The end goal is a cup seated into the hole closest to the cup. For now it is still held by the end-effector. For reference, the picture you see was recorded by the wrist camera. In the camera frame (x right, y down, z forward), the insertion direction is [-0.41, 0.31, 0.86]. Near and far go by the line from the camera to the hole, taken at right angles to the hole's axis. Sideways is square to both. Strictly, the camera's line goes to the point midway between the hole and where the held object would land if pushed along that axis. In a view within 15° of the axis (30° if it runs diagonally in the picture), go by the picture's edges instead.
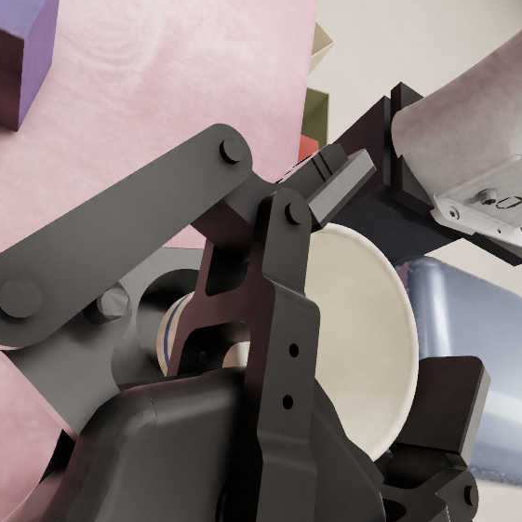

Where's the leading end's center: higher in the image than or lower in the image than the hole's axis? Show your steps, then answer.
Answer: Leading end at x=206, y=344, hole at x=195, y=324
Gap along the axis ≈ 10.4 mm
Pushed straight in, it lands at x=197, y=348
Its miss has a component of 22.1 px toward the bottom of the picture
Scale that way ≈ 1.95 px/mm
Offset = 22.1 / 1.95 = 11.3 mm
=> Lower
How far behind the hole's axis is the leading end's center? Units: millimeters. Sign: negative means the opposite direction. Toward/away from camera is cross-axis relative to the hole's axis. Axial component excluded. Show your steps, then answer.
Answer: Leading end at x=206, y=344, hole at x=195, y=324
Gap along the axis ≈ 10.4 mm
Pushed straight in, it lands at x=197, y=348
Its miss has a component of 8.9 px toward the viewer
Scale that way ≈ 1.75 px/mm
Offset = 8.9 / 1.75 = 5.1 mm
=> -5.1
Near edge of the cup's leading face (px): x=161, y=369
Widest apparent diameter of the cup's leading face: 108 px
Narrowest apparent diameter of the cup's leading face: 93 px
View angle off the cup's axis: 29 degrees
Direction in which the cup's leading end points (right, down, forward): [-0.47, 0.12, 0.87]
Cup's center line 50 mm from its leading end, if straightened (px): x=261, y=318
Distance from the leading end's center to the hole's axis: 12.4 mm
